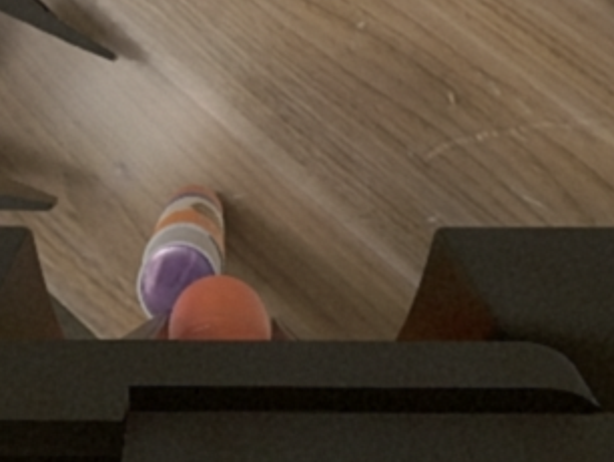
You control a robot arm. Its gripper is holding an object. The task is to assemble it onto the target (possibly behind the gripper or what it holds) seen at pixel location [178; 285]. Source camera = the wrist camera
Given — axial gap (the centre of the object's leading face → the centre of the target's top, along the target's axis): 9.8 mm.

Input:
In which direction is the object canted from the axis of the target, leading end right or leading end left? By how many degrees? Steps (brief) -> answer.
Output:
Leading end at [219, 326]
10 mm back along its center line: [219, 345]
If it were straight, that would be at [219, 342]
The difference has a component of 0.9 px right
At about 3.91 px/mm, that's 0.9 / 3.91 = 0.2 mm
Its tail end leans asin(0.2 / 10) = 1° that way, so its leading end points left
So: 1 degree left
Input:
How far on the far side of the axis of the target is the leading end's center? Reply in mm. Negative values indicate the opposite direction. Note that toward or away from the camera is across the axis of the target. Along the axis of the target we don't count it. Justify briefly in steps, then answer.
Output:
Leading end at [219, 326], target at [178, 285]
Gap along the axis ≈ 9.8 mm
Pushed straight on, it lands at [219, 312]
Its miss has a component of 21.4 px away from the camera
Scale that way ≈ 3.7 px/mm
Offset = 21.4 / 3.7 = 5.8 mm
So: +5.8
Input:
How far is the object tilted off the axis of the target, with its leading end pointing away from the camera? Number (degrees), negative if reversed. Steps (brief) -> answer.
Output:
Leading end at [219, 326]
10 mm back along its center line: [219, 345]
If it were straight, that would be at [219, 342]
The difference has a component of 3.2 px away from the camera
At about 4.27 px/mm, that's 3.2 / 4.27 = 0.7 mm
Its tail end leans asin(0.7 / 10) = 4° that way, so its leading end points toward the camera
So: -4
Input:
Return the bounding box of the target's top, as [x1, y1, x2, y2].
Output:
[137, 241, 220, 331]
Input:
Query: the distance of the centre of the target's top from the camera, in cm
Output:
18.9 cm
